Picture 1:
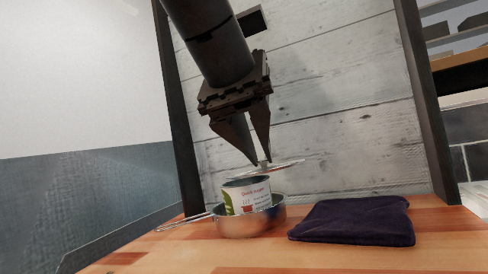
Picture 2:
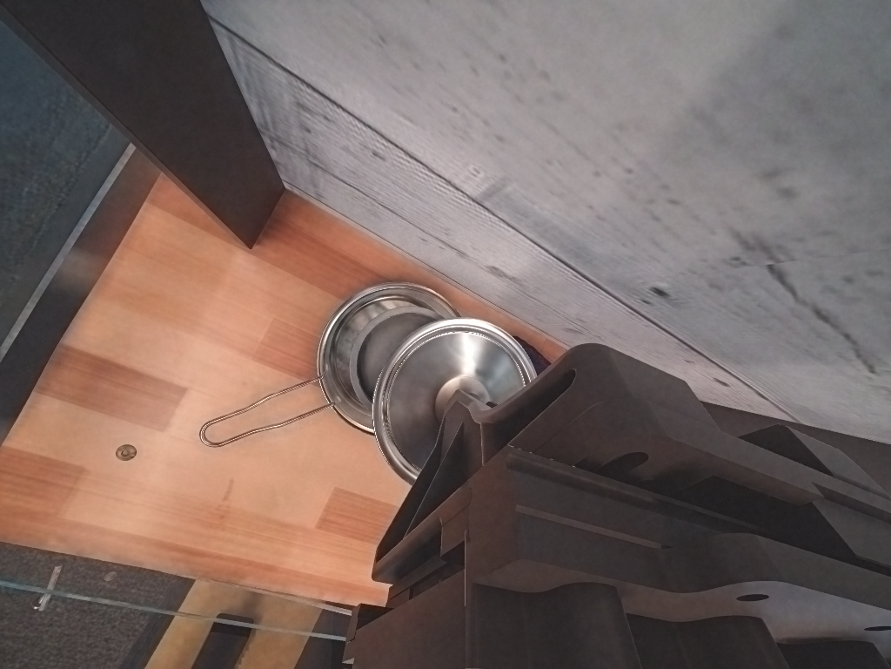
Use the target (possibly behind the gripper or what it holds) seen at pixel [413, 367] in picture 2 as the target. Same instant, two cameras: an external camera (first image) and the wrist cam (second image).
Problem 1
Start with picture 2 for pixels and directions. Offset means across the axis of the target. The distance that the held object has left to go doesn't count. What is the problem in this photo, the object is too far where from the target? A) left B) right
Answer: B

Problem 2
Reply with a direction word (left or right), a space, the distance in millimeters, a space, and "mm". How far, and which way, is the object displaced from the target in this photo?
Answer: right 24.9 mm

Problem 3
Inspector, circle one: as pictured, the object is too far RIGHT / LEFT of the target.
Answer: Right

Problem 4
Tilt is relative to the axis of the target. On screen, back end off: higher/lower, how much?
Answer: Higher, 5°

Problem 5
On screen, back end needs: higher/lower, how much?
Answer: Lower, 5°

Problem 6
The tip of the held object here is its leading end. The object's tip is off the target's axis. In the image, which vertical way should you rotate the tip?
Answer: Up

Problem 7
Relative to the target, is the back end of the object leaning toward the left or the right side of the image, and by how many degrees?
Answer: Toward the left side, 2 degrees

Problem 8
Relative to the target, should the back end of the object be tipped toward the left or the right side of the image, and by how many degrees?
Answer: Toward the right side, 2 degrees

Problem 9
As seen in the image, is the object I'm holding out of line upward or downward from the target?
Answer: downward
